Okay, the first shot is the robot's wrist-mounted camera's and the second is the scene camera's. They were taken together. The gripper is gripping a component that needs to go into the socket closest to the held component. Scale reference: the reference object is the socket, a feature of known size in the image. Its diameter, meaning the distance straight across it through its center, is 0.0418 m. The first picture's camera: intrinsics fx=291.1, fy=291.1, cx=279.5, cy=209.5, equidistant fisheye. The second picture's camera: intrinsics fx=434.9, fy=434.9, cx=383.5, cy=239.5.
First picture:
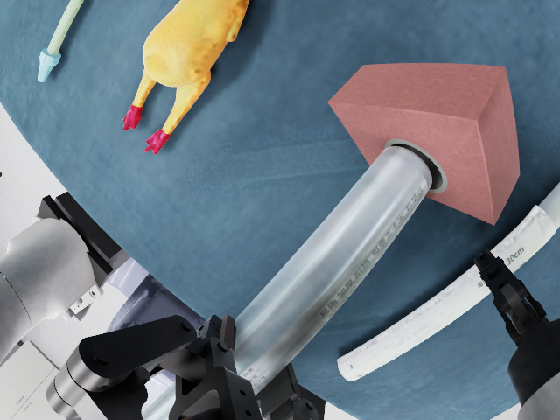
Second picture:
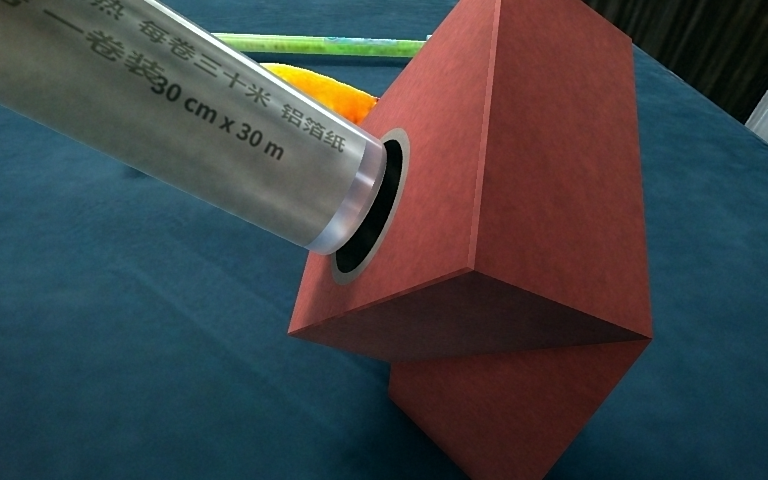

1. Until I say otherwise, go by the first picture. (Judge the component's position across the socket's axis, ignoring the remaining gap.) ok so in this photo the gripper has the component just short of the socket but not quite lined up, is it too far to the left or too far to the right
too far to the left
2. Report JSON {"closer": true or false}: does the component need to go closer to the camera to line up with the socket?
{"closer": true}
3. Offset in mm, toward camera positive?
-1 mm
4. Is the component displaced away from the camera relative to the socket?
Yes
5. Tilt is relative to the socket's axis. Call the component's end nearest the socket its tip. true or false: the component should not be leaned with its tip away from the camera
true
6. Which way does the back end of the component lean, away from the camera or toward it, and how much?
Toward the camera, 7 degrees.
